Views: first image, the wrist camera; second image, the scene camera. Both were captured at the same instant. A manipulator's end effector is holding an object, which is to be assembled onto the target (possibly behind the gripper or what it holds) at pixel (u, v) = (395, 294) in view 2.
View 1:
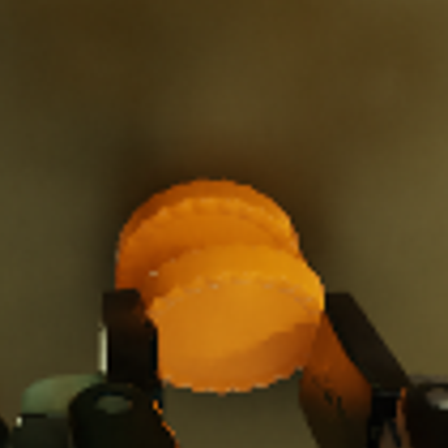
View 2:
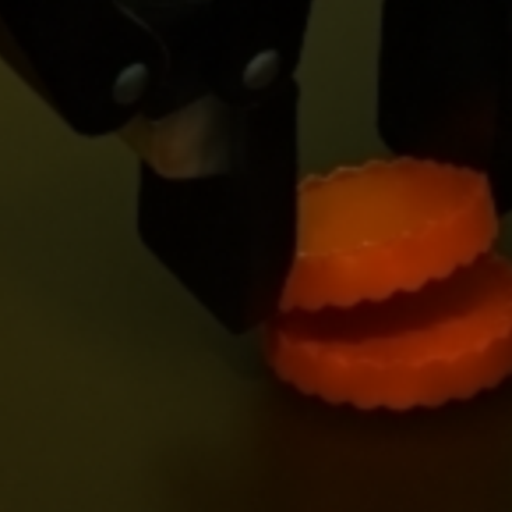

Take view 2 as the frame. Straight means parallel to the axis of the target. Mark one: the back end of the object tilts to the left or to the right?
left

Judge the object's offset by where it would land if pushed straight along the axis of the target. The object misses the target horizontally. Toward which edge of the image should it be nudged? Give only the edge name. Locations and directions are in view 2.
right

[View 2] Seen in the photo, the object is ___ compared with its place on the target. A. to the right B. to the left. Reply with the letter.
B

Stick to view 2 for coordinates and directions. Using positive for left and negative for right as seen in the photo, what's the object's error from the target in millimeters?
+3.2 mm

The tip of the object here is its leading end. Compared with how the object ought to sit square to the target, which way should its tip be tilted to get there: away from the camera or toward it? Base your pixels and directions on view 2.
Away from the camera
